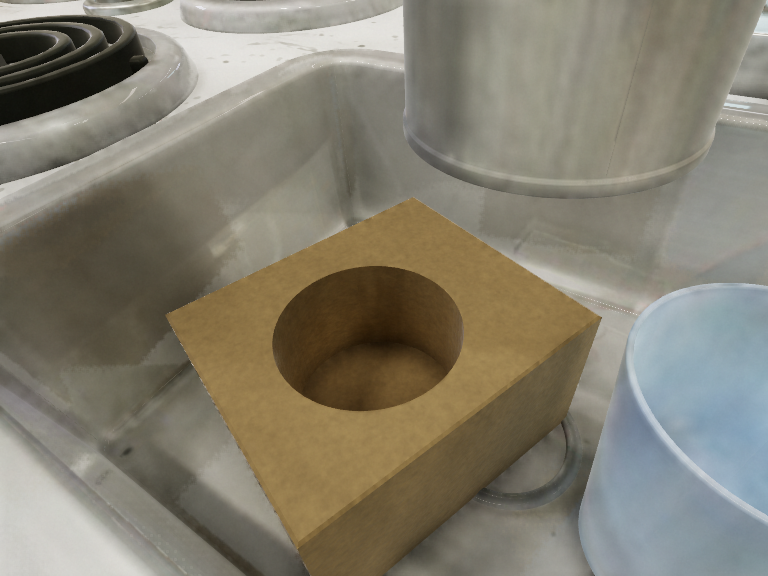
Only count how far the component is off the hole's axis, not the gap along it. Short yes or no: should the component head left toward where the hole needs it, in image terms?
Yes
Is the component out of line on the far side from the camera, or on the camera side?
On the camera side, 4.4 mm.
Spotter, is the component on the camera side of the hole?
Yes
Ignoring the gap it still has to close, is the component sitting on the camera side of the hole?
Yes
